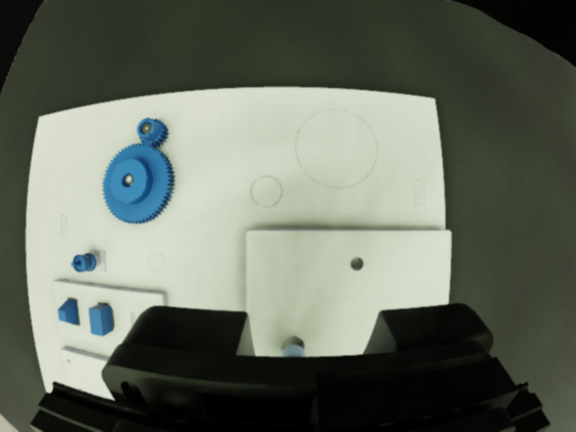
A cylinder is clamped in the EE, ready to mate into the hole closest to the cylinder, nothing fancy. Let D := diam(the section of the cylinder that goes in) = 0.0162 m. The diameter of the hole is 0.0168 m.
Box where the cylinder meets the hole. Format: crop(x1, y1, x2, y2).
crop(260, 300, 360, 400)
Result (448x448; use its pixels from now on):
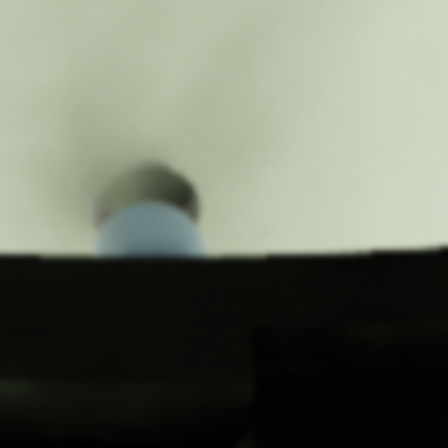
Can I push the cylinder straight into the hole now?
No. Swing the cylinder's rear end 7.8 degrees to the far side, pivoting on its leading end. Then guide it straight in.
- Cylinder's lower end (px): (149, 252)
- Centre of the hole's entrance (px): (145, 211)
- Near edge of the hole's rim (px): (143, 162)
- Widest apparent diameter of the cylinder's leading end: 112 px
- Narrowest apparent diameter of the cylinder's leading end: 103 px
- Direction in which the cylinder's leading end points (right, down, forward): [0.00, 0.19, 0.98]
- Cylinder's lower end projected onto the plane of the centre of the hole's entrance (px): (147, 210)
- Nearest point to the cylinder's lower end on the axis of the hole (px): (147, 253)
